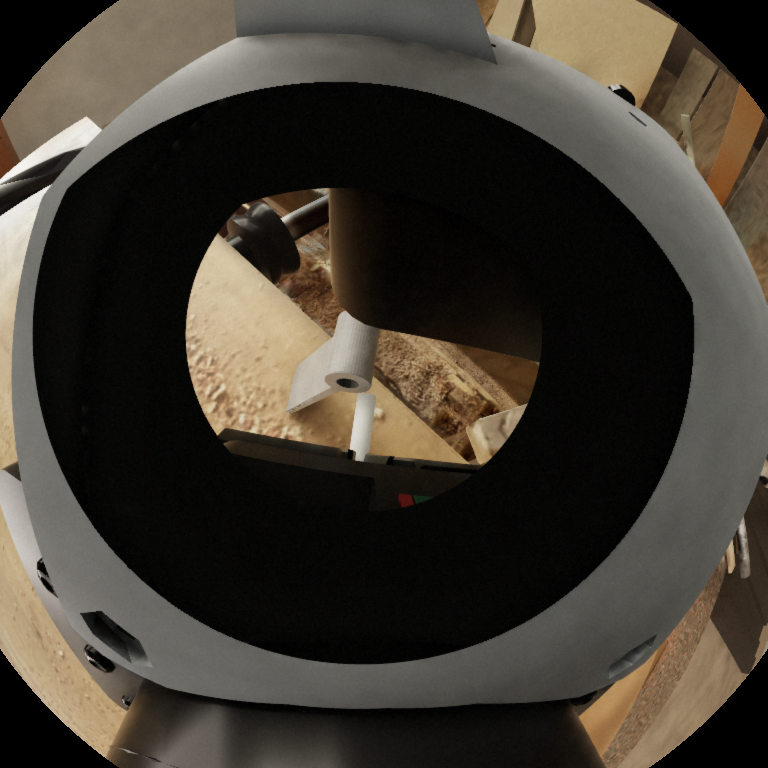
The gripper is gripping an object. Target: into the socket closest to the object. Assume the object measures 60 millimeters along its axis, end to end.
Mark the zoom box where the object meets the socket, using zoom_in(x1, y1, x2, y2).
zoom_in(320, 350, 450, 480)
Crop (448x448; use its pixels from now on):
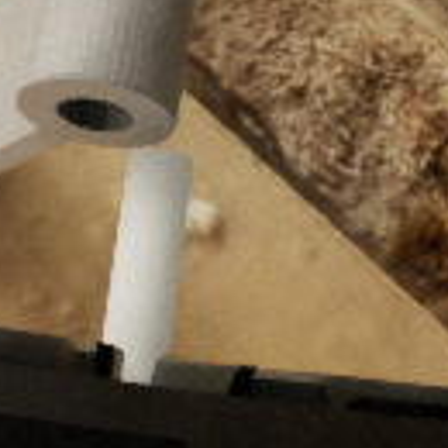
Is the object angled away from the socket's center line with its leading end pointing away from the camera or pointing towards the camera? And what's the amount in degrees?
towards, 5°
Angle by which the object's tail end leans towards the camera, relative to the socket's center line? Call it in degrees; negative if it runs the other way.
-5
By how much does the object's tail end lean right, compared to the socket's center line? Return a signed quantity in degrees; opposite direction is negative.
1
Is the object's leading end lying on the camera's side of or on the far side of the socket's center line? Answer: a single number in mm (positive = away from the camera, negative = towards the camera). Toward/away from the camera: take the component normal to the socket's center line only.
3.7
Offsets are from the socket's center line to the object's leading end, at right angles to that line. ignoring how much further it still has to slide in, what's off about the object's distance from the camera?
it's too far
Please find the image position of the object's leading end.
(161, 158)
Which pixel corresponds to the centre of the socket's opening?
(94, 115)
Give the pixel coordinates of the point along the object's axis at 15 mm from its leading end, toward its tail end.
(144, 280)
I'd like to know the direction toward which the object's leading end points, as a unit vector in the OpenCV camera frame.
[0.12, -0.94, 0.33]
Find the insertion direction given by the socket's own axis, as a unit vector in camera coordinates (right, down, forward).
[0.12, -0.90, 0.41]
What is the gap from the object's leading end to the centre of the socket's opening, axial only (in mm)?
2.5 mm
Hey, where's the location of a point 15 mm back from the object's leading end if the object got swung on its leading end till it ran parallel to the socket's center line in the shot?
(143, 278)
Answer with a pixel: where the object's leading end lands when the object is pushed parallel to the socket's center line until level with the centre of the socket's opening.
(164, 139)
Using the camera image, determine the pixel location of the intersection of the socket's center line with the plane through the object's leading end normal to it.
(91, 134)
